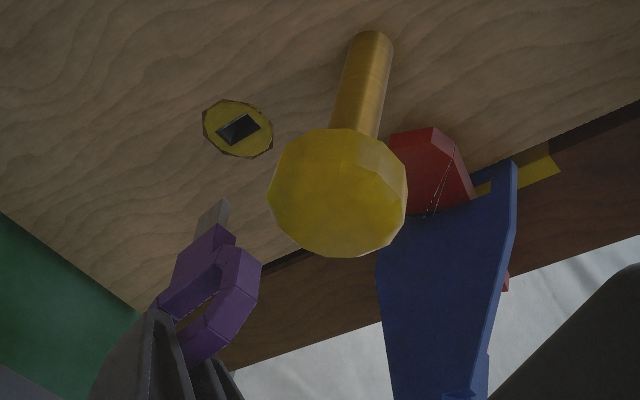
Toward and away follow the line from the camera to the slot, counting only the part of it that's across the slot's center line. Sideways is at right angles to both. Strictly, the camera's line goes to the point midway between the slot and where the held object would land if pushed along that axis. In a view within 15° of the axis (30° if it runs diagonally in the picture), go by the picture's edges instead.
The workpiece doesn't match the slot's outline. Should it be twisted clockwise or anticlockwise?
clockwise
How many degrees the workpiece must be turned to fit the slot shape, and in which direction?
6° clockwise
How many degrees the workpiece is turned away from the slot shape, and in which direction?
6° counterclockwise
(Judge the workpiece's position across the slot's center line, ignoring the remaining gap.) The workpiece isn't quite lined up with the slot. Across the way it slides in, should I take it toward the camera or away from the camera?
toward
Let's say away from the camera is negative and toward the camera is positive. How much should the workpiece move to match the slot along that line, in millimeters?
+7 mm
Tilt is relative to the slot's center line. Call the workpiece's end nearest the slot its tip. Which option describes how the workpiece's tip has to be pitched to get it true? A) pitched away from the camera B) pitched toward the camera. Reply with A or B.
B
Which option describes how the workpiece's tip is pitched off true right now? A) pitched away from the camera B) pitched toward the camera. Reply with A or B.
A
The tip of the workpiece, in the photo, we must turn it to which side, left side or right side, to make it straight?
right
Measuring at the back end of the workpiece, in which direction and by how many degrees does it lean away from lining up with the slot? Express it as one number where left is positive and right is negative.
-6°
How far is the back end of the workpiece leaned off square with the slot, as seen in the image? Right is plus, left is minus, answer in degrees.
6°
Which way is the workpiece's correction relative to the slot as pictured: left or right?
Left
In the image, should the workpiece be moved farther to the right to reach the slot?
No
